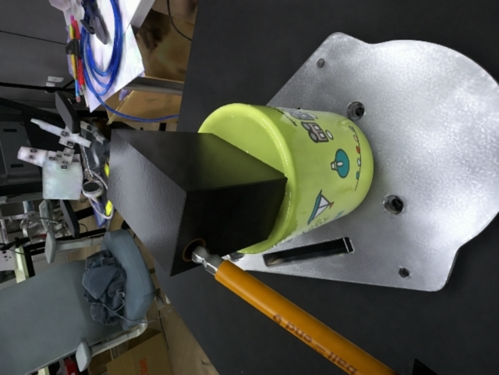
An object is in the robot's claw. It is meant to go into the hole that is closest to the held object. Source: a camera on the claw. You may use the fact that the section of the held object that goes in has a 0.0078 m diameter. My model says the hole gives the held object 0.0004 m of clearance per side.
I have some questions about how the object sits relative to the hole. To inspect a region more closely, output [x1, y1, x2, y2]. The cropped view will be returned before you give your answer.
[170, 220, 270, 320]
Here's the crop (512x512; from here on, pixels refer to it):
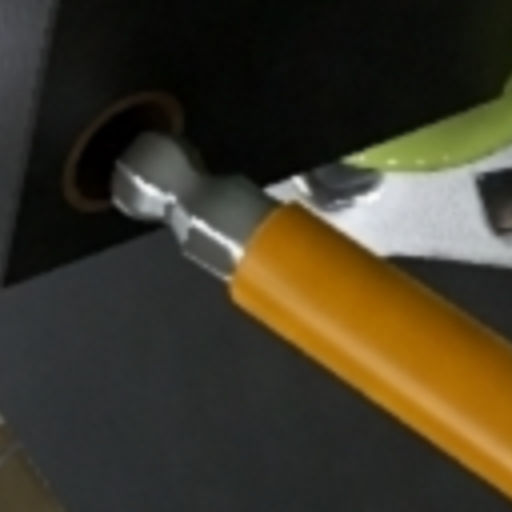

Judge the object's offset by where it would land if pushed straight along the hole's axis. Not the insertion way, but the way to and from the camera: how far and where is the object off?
1.6 mm too close to the camera

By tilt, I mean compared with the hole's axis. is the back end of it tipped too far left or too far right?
right

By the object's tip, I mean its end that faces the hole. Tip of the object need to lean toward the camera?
No

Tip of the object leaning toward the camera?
Yes
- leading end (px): (132, 158)
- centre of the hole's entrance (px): (125, 151)
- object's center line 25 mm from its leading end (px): (428, 361)
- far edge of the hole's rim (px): (148, 175)
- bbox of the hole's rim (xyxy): [74, 101, 173, 200]
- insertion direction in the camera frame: [-0.68, -0.45, 0.58]
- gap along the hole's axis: 2.0 mm
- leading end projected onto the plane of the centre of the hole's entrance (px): (116, 141)
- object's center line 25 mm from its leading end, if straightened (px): (365, 402)
